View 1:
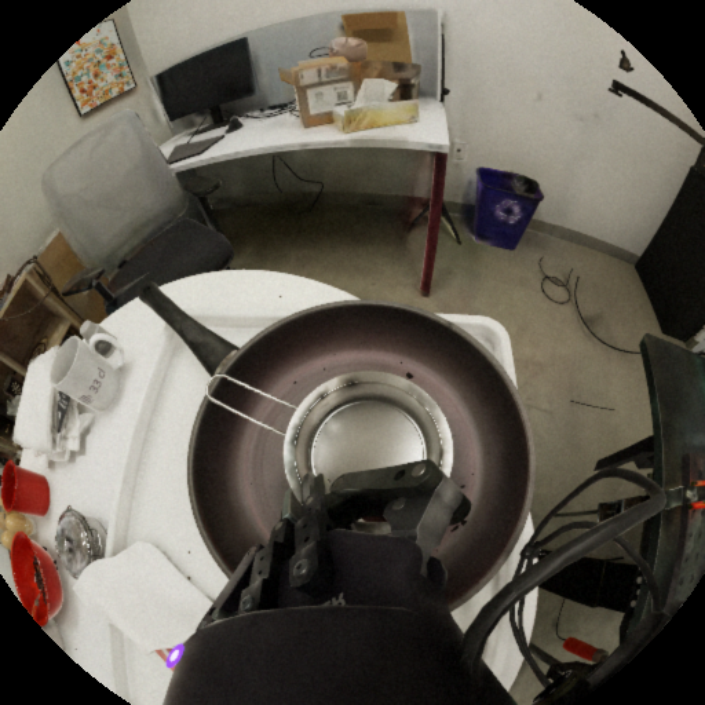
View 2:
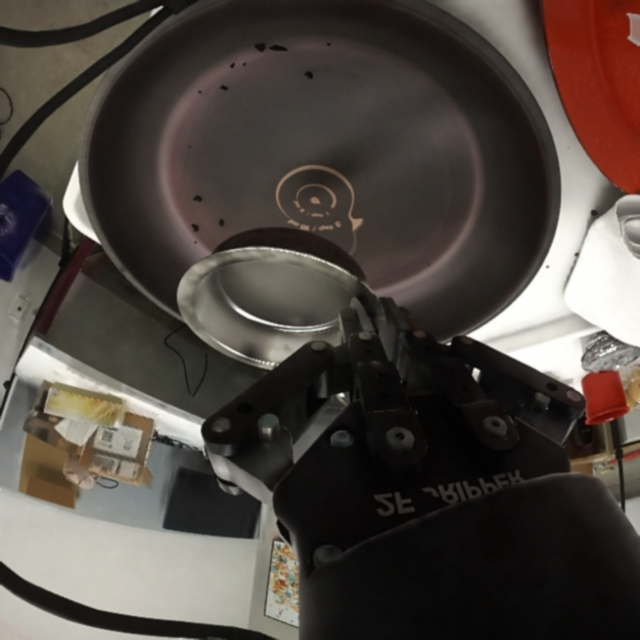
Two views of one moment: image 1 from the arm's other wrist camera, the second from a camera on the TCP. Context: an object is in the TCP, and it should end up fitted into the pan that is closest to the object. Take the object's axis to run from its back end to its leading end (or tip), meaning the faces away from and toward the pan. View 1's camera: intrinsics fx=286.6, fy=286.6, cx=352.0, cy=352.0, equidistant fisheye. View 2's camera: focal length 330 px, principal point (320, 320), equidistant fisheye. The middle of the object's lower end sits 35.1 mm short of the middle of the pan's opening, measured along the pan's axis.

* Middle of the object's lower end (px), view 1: (368, 455)
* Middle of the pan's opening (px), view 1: (353, 453)
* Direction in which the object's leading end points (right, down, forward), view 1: [0.06, 0.46, 0.89]
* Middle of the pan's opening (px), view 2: (304, 256)
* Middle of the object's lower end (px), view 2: (286, 286)
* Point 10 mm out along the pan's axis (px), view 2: (302, 268)
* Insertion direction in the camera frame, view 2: [0.10, -0.85, 0.52]
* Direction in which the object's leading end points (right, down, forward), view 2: [0.10, -0.82, 0.57]
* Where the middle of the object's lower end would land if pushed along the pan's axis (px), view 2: (296, 239)
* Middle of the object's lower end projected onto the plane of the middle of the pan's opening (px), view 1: (370, 462)
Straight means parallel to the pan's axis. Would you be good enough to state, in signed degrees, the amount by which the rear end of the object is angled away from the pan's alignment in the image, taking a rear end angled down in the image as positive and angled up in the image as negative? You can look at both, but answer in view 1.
+2.5°
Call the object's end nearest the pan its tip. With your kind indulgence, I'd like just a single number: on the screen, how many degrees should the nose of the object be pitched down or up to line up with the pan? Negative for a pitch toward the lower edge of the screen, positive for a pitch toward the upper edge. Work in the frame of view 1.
-2.5°
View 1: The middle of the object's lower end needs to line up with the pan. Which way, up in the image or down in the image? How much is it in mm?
Up, 7.9 mm
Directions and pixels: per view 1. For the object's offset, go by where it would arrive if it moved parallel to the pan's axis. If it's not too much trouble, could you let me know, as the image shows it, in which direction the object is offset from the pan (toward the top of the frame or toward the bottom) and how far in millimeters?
Toward the bottom of the frame, 7.9 mm
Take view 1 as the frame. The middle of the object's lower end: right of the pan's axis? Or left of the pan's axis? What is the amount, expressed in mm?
Right, 13.1 mm
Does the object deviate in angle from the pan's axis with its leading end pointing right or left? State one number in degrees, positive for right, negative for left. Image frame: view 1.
-1.8
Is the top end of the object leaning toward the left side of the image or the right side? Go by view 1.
Right side
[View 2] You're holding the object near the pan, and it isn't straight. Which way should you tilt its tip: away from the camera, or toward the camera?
toward
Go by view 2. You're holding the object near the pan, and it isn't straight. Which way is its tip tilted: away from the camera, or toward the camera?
away
